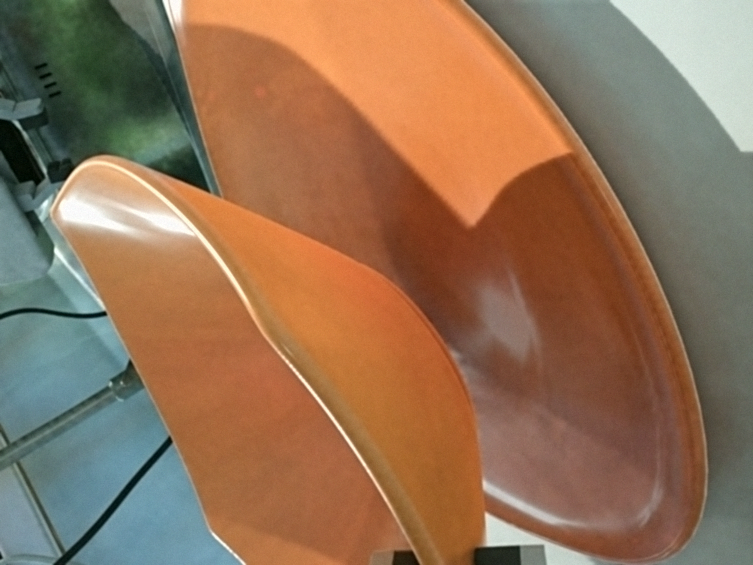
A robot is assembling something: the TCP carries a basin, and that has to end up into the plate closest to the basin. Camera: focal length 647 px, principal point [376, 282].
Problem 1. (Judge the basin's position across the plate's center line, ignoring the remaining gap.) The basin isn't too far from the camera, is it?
No, it isn't.
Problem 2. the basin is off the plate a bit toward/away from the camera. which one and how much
toward, 4.2 mm
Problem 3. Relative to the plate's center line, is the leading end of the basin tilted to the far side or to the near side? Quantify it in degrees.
4° to the far side
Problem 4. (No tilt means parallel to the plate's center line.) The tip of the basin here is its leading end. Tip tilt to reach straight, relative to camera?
4° toward the camera.
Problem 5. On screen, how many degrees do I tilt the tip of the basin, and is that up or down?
3°, up
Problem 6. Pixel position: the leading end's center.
[387, 367]
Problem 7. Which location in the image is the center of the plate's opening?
[368, 274]
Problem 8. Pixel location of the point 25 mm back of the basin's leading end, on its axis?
[331, 407]
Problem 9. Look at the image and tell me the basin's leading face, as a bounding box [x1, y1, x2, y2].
[313, 259, 478, 471]
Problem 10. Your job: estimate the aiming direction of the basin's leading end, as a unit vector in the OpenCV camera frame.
[0.75, -0.45, 0.48]
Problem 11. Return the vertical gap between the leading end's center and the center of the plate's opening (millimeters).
16.8
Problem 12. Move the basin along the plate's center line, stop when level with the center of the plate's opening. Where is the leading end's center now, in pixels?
[422, 340]
